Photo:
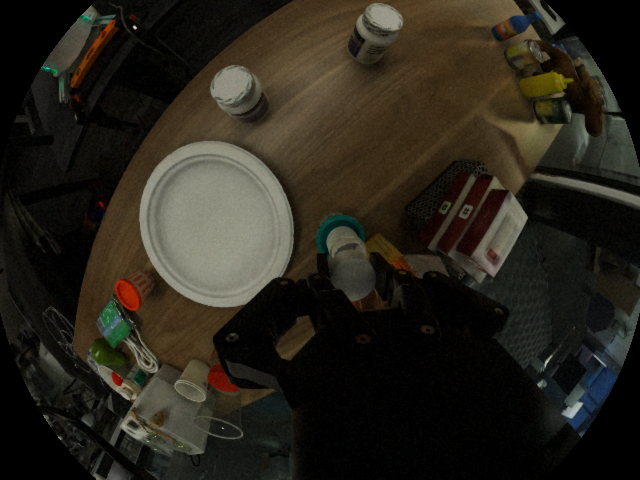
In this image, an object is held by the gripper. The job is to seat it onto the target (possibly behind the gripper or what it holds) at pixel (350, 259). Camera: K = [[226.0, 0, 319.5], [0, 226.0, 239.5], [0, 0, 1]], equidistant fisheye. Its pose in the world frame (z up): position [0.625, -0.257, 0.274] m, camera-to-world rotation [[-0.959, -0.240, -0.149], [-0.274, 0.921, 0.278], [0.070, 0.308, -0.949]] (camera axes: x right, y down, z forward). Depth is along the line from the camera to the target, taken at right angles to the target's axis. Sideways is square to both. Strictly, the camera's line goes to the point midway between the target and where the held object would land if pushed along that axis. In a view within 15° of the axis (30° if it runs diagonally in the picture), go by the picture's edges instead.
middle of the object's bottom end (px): (348, 269)
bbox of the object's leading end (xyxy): [327, 249, 369, 288]
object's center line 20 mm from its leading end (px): (353, 282)
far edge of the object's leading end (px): (356, 286)
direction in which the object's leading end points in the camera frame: [-0.06, -0.30, 0.95]
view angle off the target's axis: 26 degrees
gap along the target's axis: 20 mm
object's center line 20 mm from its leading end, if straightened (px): (354, 282)
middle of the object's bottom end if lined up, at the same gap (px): (355, 269)
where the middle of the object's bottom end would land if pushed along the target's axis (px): (344, 259)

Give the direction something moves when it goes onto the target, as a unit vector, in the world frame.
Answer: [0.00, 0.00, -1.00]

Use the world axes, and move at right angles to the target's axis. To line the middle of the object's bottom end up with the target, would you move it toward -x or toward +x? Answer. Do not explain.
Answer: -x

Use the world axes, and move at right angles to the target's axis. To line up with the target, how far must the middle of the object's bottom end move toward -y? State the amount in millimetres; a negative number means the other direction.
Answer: 2

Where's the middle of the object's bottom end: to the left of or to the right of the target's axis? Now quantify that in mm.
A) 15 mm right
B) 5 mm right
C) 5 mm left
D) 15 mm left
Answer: C

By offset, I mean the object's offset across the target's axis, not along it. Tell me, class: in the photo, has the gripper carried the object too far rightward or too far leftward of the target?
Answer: It has carried it too far leftward.

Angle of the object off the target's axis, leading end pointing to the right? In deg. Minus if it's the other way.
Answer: 0

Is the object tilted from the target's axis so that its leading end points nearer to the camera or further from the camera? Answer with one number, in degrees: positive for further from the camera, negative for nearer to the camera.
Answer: 1

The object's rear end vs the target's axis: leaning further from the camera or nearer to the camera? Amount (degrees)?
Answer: nearer, 1 degree
